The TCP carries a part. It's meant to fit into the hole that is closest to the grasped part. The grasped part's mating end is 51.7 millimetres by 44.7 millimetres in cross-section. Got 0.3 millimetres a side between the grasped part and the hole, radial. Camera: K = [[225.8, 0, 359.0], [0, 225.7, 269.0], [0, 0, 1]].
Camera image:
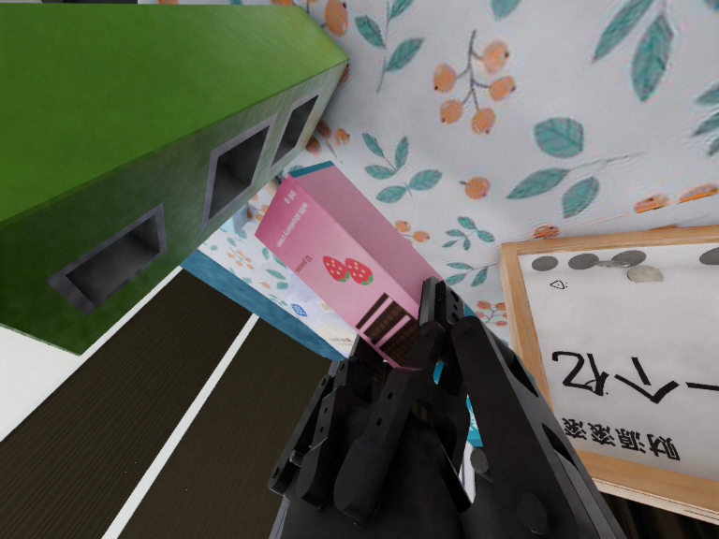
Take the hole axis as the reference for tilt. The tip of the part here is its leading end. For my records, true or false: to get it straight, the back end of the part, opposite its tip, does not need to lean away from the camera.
False
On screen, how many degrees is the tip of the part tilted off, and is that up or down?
9°, up
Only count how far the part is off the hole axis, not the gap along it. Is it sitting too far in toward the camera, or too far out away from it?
Too far in toward the camera
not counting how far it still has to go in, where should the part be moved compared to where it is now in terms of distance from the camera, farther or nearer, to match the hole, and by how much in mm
farther, 5.0 mm
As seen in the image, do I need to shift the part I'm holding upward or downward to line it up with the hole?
downward
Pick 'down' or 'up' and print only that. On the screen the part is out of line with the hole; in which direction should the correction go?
down
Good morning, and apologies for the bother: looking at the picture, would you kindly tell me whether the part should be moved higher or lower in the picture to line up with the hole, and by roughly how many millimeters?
Lower, by 8.4 mm
